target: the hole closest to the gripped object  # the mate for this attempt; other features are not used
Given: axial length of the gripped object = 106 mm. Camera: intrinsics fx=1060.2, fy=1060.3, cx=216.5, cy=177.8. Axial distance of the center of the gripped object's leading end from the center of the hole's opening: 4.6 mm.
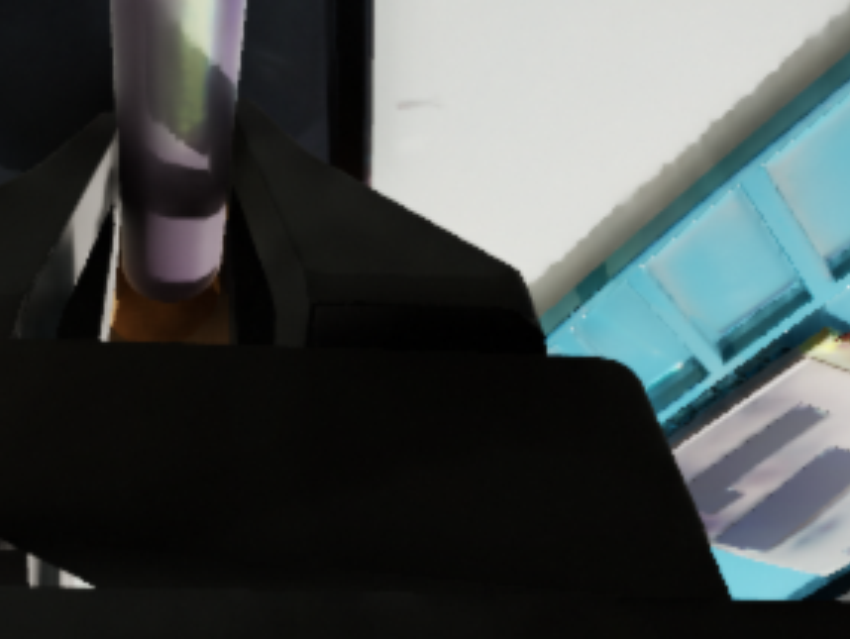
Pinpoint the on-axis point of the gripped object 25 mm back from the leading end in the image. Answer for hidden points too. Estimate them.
(172,174)

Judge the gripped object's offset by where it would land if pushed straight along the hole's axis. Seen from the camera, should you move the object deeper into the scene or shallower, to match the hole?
Shallower

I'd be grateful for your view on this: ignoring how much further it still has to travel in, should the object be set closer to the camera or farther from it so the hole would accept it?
closer

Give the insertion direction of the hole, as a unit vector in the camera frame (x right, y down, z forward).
[0.07, 0.54, 0.84]

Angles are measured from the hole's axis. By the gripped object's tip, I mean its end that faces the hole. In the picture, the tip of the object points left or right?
left

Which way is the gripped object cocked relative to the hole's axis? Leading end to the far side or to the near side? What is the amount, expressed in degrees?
2 degrees to the near side

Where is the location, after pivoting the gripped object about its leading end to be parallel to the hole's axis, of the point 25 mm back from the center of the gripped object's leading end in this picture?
(152,182)

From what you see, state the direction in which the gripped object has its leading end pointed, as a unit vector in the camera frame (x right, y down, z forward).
[-0.05, 0.59, 0.81]

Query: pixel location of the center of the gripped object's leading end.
(169,260)

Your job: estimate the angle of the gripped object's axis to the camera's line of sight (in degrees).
32

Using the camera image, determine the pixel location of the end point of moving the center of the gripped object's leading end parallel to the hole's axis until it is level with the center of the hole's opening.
(172,272)

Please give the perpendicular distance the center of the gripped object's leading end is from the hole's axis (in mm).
4.0
